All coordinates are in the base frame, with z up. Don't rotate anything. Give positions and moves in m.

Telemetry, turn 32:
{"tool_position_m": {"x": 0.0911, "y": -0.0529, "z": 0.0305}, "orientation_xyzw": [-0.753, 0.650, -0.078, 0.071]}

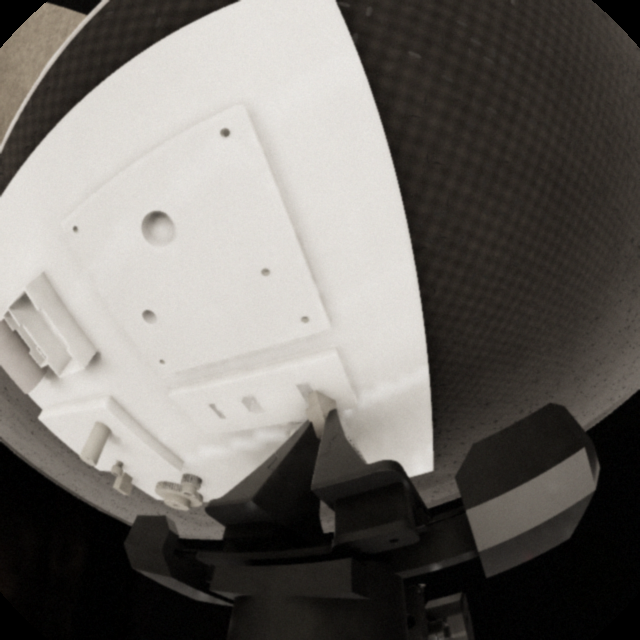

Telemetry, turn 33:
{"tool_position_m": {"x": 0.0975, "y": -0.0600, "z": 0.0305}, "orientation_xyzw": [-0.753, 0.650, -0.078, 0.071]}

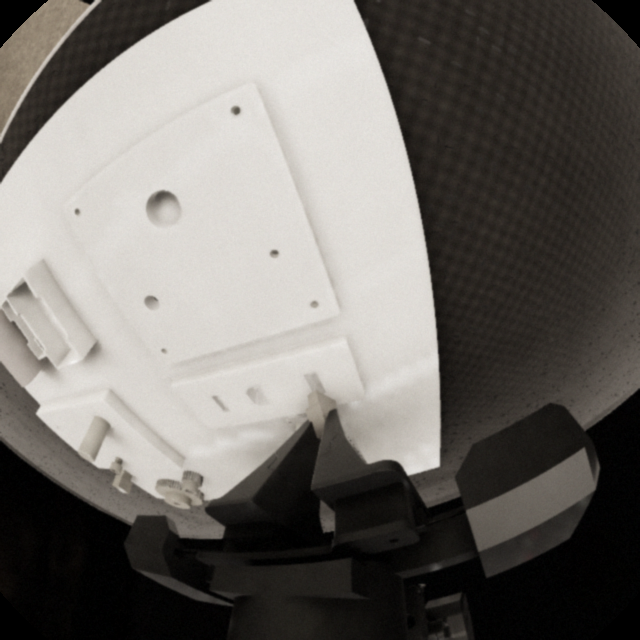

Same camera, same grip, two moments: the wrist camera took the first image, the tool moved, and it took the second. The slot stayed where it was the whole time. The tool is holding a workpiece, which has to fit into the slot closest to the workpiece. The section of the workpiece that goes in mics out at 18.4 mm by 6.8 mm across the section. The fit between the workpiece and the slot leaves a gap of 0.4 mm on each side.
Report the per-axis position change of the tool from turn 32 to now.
{"x": 0.0064, "y": -0.0071, "z": 0.0000}
